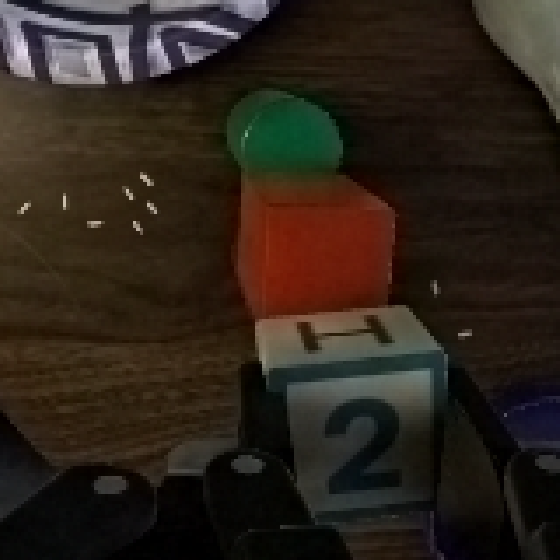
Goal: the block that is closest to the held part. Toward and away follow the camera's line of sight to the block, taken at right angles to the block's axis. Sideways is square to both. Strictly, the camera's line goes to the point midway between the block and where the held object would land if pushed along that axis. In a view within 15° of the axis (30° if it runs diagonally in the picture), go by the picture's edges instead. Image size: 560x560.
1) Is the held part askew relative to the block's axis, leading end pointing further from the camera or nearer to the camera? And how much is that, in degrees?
further, 2°
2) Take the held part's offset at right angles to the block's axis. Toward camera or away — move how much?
13 mm toward the camera.
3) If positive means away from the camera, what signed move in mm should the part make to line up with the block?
-13 mm
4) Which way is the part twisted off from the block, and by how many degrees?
Counterclockwise, 8°
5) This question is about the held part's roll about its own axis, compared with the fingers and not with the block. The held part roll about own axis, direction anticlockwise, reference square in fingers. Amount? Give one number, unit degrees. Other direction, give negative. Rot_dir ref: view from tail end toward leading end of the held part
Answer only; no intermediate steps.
+8
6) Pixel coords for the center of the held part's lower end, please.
[336, 383]
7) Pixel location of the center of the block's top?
[328, 271]
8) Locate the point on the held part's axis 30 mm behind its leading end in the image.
[361, 443]
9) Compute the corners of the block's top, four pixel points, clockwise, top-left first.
[265, 202], [398, 209], [386, 336], [257, 333]
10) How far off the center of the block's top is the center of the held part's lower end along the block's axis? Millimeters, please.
Can't tell exactly from this far: roughly 9 to 31 mm. A closer look would settle it.
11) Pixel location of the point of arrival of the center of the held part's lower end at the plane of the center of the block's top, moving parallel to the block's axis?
[315, 342]
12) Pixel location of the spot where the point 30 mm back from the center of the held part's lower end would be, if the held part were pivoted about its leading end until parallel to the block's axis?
[368, 445]
